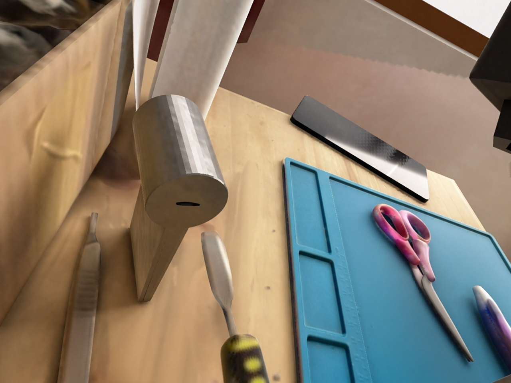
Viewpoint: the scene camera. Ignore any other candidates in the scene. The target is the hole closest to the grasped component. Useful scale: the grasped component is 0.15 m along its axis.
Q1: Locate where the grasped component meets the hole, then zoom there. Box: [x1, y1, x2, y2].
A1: [130, 150, 290, 310]
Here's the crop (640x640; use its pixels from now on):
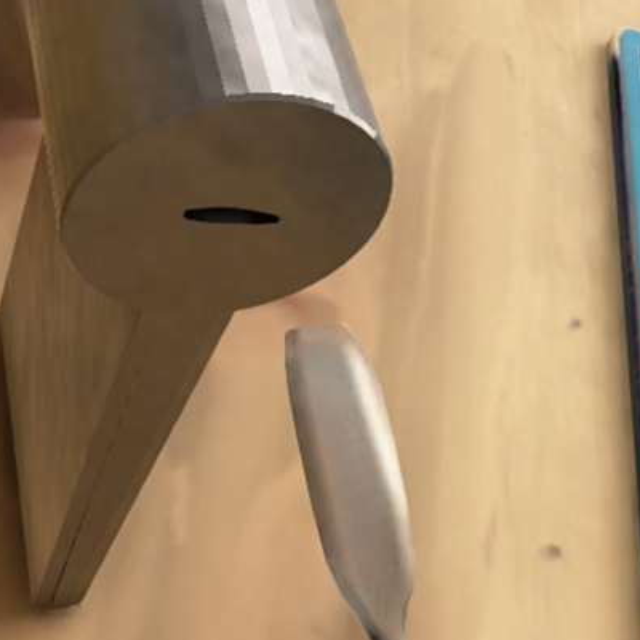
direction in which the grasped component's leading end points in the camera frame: [-0.29, -0.74, 0.60]
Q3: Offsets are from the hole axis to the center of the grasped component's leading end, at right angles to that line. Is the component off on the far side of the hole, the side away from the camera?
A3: No
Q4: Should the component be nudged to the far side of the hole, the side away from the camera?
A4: Yes
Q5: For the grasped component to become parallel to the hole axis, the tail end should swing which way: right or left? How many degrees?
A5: 0°
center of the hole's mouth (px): [233, 215]
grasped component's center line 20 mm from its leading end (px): [376, 544]
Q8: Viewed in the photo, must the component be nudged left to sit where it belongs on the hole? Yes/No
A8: Yes
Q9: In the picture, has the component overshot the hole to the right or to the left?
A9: It has overshot to the right.
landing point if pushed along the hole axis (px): [280, 189]
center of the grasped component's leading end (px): [317, 325]
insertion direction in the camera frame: [-0.30, -0.74, 0.61]
